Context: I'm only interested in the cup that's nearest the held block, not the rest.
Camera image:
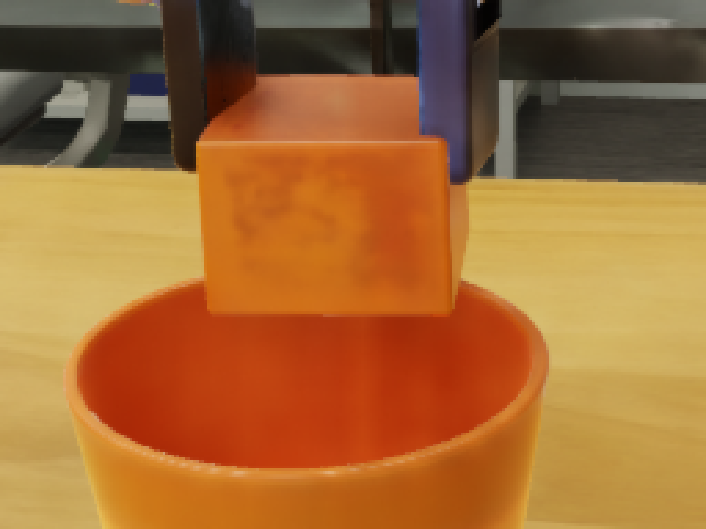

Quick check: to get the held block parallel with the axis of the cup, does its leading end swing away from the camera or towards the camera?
Away
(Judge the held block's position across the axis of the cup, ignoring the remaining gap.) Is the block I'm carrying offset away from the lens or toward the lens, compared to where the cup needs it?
It's offset away from the lens.
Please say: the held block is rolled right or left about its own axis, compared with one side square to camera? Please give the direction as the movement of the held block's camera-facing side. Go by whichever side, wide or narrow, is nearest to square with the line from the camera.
Left
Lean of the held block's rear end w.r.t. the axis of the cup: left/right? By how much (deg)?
0°
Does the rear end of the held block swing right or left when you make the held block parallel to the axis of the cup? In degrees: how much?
0°
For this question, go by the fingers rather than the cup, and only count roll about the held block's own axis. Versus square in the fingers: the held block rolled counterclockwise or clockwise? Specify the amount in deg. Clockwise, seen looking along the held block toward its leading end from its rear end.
Counterclockwise, 10°
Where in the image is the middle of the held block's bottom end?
(343, 272)
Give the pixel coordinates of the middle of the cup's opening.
(301, 355)
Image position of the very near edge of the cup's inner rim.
(304, 467)
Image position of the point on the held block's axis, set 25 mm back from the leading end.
(336, 122)
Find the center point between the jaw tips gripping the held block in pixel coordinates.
(335, 166)
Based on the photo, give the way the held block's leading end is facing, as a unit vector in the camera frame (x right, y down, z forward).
[0.10, 0.93, 0.36]
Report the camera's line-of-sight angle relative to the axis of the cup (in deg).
64°
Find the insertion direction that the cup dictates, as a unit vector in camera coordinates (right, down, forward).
[0.11, 0.92, 0.38]
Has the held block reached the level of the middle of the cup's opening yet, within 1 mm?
No
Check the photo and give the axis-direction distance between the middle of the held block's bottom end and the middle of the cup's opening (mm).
12 mm
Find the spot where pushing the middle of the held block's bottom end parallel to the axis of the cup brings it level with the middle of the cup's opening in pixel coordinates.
(347, 342)
